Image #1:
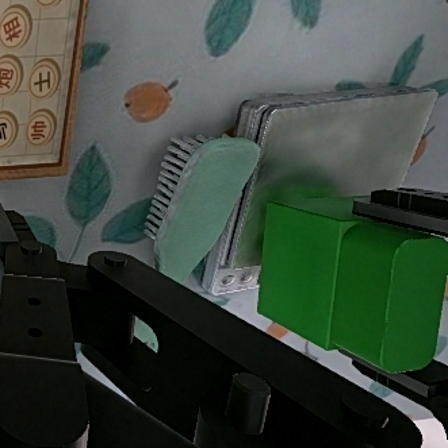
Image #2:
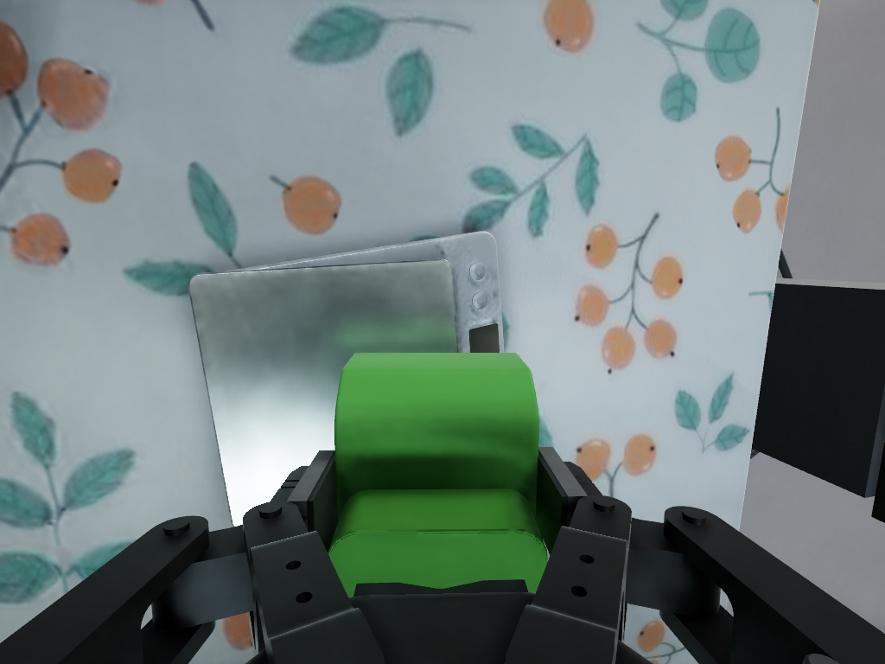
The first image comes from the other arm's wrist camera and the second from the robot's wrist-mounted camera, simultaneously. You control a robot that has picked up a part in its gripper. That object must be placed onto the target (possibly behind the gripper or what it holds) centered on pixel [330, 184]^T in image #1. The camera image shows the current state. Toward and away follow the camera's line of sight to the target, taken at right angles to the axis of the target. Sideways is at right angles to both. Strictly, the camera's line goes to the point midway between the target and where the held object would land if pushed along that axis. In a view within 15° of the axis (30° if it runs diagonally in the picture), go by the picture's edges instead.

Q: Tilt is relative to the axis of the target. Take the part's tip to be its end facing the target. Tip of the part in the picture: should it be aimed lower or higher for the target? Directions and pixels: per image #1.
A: higher
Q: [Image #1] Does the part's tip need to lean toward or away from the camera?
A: It needs to lean toward the camera.
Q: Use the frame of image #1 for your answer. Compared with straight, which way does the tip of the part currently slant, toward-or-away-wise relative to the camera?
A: Away from the camera
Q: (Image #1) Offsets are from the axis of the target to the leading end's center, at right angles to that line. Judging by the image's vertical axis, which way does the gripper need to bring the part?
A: Up
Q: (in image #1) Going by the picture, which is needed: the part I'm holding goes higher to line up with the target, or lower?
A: higher
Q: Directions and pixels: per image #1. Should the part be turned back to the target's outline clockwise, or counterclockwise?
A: counterclockwise
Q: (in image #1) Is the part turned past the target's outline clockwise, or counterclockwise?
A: clockwise
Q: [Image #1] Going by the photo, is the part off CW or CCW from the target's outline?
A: It's off 5° CW.
